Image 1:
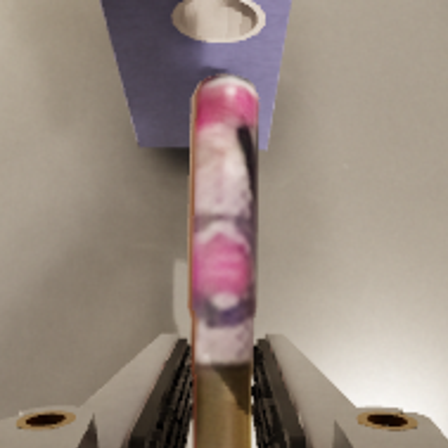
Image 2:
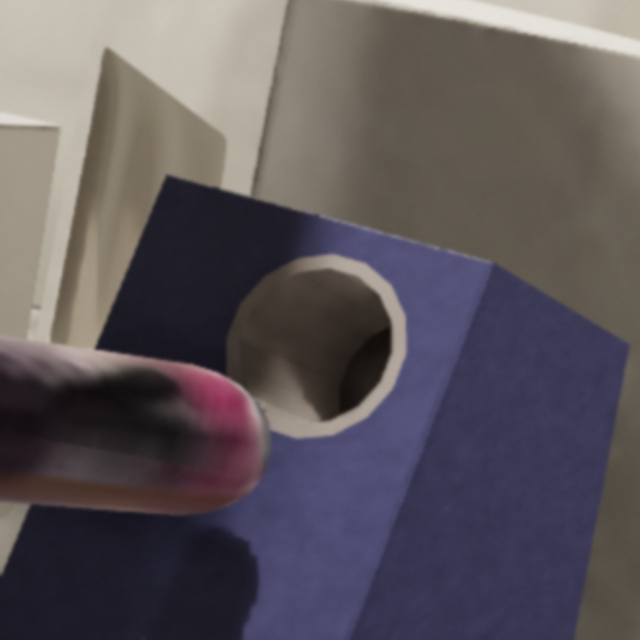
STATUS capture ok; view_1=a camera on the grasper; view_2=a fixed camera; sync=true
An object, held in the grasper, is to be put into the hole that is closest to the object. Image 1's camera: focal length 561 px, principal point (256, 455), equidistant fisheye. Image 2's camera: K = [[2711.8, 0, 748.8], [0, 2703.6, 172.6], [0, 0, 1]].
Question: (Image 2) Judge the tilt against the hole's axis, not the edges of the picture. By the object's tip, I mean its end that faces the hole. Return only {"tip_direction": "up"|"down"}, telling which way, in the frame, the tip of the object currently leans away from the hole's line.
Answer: {"tip_direction": "up"}
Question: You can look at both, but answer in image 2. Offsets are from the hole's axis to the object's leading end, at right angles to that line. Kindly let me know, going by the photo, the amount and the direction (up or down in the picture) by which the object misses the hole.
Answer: Down, 12.5 mm
